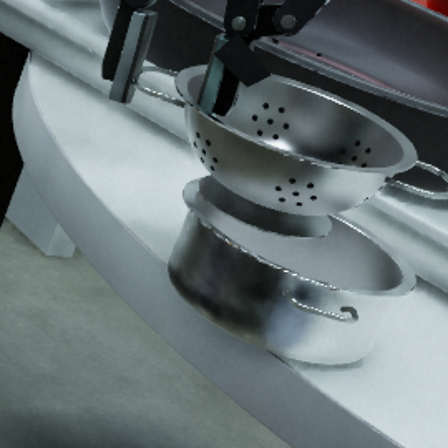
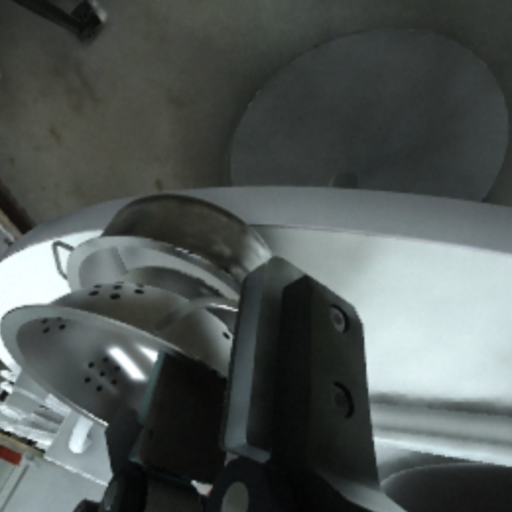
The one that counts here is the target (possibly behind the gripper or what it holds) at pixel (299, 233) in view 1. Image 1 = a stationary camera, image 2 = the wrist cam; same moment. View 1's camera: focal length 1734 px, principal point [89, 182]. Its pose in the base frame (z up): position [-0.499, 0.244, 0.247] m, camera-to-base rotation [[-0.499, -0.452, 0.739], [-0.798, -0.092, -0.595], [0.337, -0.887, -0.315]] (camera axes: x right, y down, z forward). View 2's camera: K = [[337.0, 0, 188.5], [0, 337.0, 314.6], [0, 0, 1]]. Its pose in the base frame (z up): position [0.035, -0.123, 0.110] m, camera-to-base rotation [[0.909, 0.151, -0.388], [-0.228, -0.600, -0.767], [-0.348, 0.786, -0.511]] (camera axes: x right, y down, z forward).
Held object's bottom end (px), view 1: [264, 206]
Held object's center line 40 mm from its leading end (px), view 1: [296, 116]
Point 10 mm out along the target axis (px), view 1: [308, 211]
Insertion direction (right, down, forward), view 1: [-0.34, 0.89, 0.31]
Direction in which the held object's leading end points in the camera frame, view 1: [-0.28, 0.90, 0.35]
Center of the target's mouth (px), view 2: [166, 321]
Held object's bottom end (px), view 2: [179, 318]
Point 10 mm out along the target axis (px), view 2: [157, 339]
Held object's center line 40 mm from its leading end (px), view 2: [136, 406]
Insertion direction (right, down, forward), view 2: [0.35, -0.79, 0.51]
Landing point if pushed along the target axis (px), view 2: [183, 309]
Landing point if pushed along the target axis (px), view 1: [259, 217]
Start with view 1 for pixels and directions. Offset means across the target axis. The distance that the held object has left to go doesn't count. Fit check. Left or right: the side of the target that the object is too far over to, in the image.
Left
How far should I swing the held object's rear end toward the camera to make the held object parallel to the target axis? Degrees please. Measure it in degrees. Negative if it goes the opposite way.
-2.3
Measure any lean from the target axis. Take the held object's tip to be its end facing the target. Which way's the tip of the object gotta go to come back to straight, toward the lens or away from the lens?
Toward
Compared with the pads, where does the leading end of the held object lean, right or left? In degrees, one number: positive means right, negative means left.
-2.4
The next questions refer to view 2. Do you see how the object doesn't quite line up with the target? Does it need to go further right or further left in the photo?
It needs to go further left.
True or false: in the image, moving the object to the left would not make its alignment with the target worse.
True
